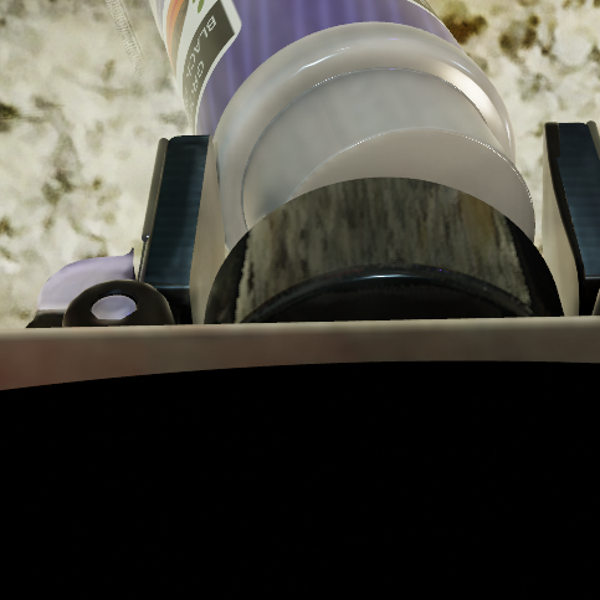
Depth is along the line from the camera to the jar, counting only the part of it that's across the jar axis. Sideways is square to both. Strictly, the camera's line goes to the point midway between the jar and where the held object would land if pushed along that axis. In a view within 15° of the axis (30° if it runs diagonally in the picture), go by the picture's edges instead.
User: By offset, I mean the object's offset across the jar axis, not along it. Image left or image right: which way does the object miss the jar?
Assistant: Image left

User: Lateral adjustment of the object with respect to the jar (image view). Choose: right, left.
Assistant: Right

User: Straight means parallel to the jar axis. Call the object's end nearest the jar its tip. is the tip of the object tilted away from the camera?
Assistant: yes

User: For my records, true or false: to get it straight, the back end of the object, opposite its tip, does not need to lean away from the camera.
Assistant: False

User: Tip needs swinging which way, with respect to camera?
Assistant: Toward the camera.

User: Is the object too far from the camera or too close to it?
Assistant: Too close to the camera, by 4 mm.

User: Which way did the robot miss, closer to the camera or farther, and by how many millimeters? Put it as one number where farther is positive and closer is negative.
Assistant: -4 mm

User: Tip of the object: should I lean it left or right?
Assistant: Left.
